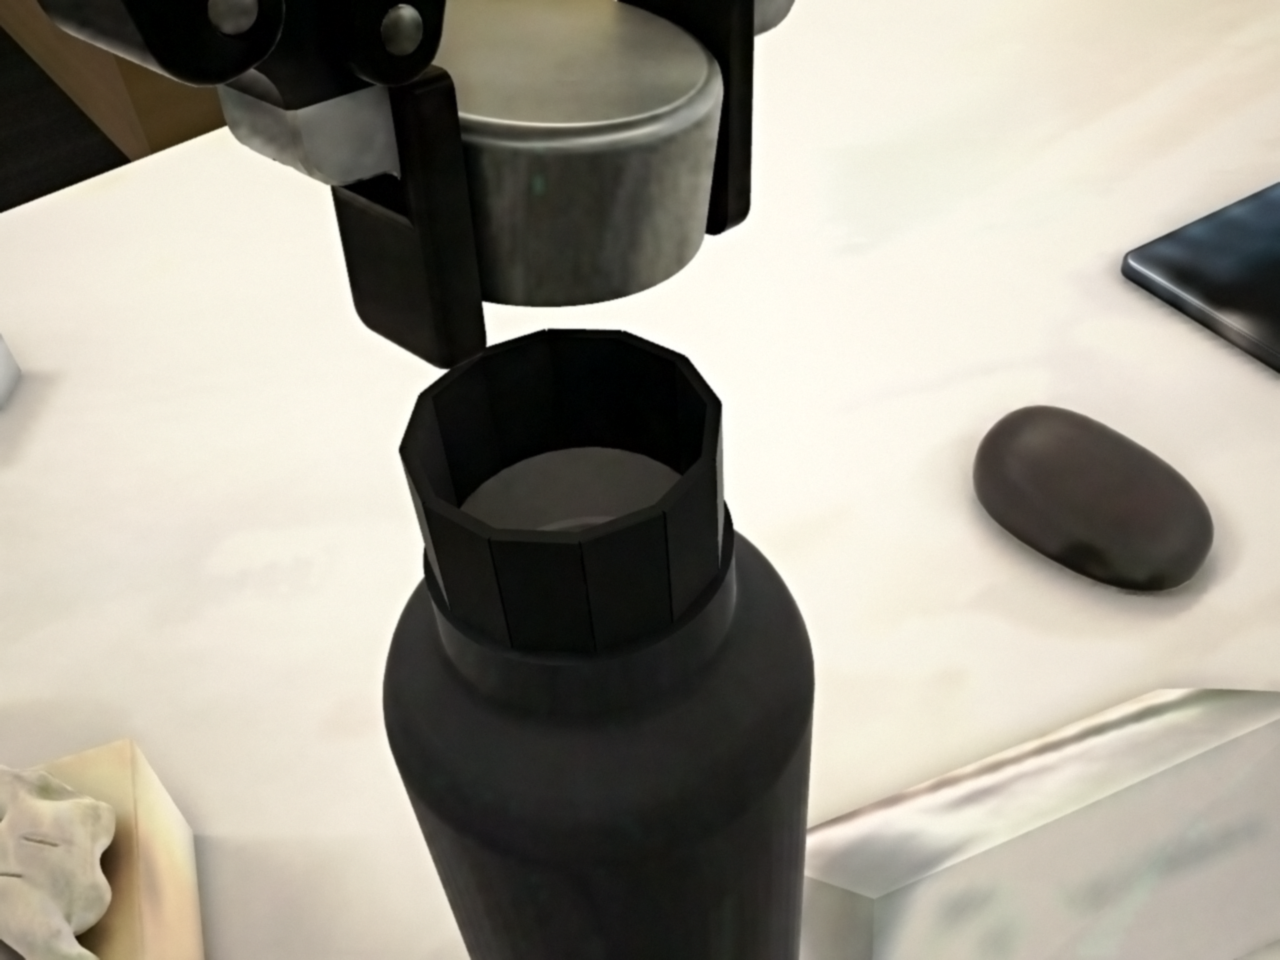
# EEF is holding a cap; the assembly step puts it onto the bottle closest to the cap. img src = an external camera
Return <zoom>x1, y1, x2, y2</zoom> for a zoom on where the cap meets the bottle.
<zoom>250, 0, 970, 720</zoom>
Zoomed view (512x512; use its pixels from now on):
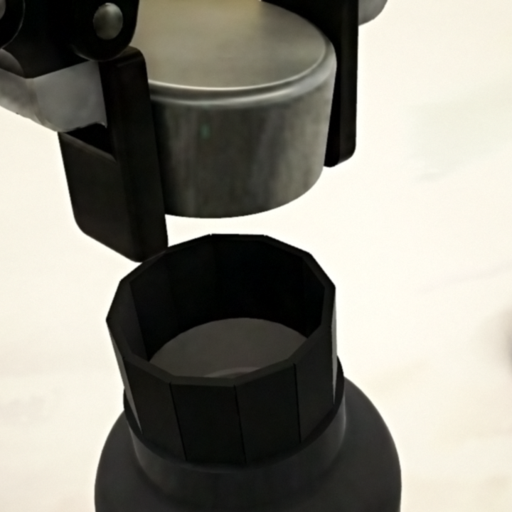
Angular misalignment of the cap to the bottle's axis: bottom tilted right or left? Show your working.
Bottom at [201, 151]
20 mm back along its center line: [204, 56]
If it were straight, that would be at [187, 59]
The difference has a component of 17.1 px right
At about 5.33 px/mm, that's 17.1 / 5.33 = 3.2 mm
Its top leans asin(3.2 / 20) = 9° that way, so its bottom points left
Answer: Left
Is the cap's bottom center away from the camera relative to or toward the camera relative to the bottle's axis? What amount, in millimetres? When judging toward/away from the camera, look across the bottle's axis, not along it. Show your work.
Bottom at [201, 151], bottle at [221, 302]
Gap along the axis ≈ 14.4 mm
Pushed straight on, it lands at [210, 209]
Its miss has a component of 93.1 px away from the camera
Scale that way ≈ 3.09 px/mm
Offset = 93.1 / 3.09 = 30.1 mm
Answer: Away, 30.1 mm
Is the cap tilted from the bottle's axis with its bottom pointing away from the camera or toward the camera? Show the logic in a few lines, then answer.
If it were straight, the cap would be seen about 58° from end-on
It's seen about 61° from end-on
Its top leans 61 - 58 = 3° away from the camera, so its bottom points toward the camera
Answer: Toward
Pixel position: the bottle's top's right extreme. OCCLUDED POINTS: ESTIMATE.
[334, 285]
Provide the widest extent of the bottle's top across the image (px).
230 px
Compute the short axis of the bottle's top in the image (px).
152 px
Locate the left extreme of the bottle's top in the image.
[106, 319]
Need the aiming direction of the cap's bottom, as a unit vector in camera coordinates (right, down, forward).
[-0.08, 0.75, 0.65]
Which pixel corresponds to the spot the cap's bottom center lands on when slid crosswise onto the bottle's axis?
[212, 242]
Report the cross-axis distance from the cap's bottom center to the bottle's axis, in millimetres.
30.2 mm
